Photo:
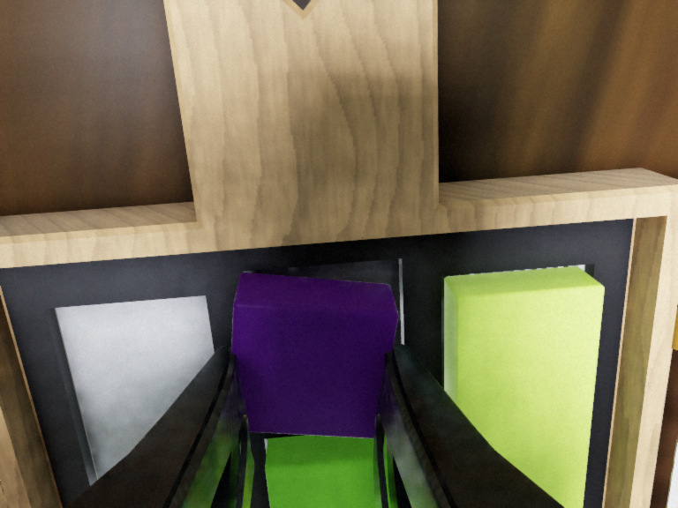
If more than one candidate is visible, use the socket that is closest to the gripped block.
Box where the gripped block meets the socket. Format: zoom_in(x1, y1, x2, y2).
zoom_in(90, 168, 430, 508)
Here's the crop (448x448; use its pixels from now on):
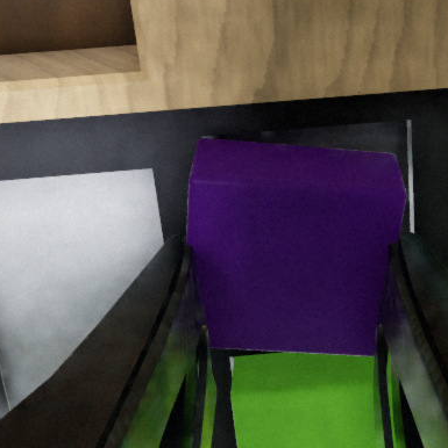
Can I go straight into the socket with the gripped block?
Not yet. Swing the gripped block's back end 6° towards the camera, pivoting on its leading end. Turn it 10° counterclockwise, as seen from its back end. Shift the gripped block 3.6 mm right. Then slide it straight in.
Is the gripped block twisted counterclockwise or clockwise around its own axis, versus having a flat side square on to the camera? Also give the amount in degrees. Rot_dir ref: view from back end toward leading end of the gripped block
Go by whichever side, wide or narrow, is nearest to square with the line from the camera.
Clockwise, 6°
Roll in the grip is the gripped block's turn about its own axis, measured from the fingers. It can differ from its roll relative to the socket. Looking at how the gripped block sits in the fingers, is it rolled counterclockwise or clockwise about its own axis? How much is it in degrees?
Clockwise, 6°
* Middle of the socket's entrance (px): (313, 222)
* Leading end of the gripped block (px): (289, 226)
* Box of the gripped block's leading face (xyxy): [190, 135, 396, 306]
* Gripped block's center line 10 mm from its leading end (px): (289, 269)
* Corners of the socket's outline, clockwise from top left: (200, 136), (411, 118), (417, 300), (223, 317)
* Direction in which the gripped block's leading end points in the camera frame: [-0.05, -0.43, 0.90]
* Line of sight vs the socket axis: 27°
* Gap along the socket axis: 2.2 mm
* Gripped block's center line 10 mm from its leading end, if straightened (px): (289, 262)
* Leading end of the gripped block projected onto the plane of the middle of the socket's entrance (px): (289, 219)
